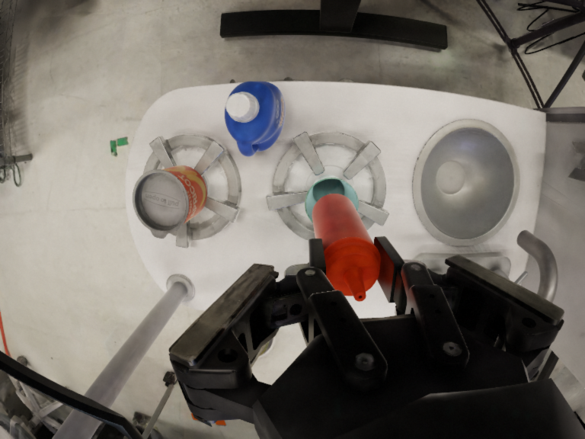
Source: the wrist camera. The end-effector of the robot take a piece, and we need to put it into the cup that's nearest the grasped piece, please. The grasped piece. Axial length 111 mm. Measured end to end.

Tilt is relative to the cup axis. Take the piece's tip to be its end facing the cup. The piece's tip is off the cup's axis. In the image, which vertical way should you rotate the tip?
Down

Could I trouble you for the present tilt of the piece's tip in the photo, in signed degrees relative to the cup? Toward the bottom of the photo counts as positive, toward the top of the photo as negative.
-5.7°

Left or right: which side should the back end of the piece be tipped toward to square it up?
Left

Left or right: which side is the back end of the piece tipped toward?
Right

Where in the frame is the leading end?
[333, 214]

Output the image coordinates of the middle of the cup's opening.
[331, 204]

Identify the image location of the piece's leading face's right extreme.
[355, 214]

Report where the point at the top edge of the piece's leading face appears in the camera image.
[334, 192]

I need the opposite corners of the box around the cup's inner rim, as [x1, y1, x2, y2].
[305, 179, 357, 229]

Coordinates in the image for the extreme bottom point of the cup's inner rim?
[330, 229]

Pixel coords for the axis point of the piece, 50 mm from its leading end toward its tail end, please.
[342, 240]

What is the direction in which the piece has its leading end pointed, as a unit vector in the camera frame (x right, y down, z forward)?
[0.01, -0.36, 0.93]

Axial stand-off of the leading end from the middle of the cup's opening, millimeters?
Unclear when looking along the axis: about 29 to 57 mm. A side view would settle it.

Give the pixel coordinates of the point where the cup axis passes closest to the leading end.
[334, 213]
